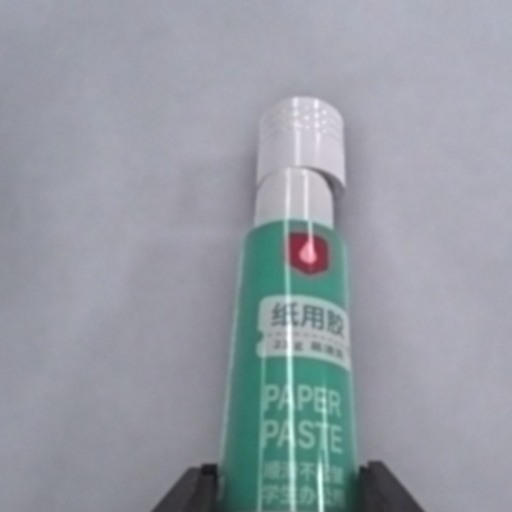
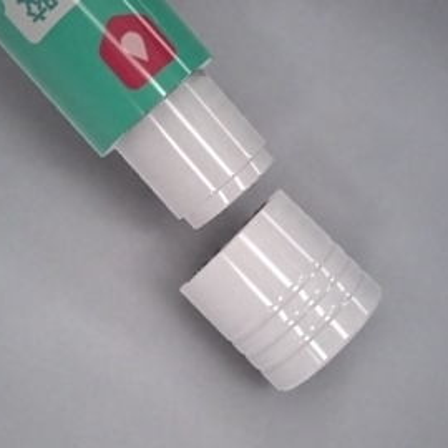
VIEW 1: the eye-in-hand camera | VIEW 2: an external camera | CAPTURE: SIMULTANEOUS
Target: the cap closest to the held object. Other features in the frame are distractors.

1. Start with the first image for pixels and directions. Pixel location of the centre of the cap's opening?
[300, 192]
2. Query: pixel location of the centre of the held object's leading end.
[294, 189]
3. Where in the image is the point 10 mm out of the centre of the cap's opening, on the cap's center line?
[300, 223]
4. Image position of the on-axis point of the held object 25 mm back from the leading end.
[292, 271]
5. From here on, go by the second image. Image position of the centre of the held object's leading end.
[234, 194]
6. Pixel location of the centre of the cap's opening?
[229, 239]
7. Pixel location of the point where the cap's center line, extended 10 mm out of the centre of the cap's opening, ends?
[189, 199]
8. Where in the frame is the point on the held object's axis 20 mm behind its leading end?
[154, 104]
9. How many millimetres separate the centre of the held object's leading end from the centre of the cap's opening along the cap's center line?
5 mm
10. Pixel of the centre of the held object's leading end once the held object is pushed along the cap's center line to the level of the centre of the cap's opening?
[254, 215]
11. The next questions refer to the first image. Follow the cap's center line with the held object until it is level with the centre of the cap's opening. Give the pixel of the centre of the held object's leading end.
[294, 174]
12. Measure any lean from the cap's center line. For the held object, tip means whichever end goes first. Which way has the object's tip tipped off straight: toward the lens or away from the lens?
Away from the lens, by 7°.
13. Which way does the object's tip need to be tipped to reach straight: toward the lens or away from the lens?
Toward the lens, by 7°.
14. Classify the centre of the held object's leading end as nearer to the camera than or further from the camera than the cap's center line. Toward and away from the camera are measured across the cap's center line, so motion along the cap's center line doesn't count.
nearer
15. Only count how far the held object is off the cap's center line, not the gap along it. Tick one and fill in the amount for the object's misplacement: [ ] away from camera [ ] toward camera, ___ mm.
Toward camera, 9 mm
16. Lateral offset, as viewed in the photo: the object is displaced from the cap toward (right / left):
Left
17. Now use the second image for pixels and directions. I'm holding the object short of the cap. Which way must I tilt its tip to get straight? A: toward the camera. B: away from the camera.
A
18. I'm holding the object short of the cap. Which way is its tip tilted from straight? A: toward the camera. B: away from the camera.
B
